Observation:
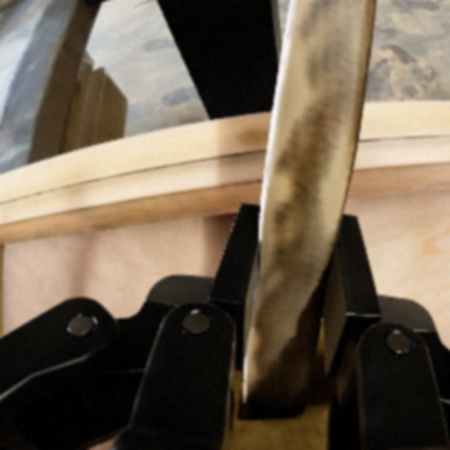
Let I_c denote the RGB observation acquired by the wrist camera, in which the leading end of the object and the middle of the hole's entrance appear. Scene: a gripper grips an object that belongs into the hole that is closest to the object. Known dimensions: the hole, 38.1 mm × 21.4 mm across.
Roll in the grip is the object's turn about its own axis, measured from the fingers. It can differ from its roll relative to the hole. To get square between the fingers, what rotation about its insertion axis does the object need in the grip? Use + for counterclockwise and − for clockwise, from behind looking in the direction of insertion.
-4°

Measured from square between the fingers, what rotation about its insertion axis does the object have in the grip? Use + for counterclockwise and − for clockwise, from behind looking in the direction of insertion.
4°

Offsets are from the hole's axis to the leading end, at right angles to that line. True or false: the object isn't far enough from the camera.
False

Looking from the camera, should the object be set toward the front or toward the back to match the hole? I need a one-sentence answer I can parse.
It should be set toward the front.

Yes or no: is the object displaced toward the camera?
No

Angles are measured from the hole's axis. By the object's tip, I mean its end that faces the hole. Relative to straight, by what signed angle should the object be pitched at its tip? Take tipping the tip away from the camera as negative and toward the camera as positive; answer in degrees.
+5°

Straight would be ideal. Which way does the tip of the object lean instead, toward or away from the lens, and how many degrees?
Away from the lens, 5°

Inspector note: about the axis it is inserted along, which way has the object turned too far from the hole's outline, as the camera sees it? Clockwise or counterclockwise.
counterclockwise

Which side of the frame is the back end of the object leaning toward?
Right

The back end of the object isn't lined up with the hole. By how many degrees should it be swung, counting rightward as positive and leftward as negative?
-15°
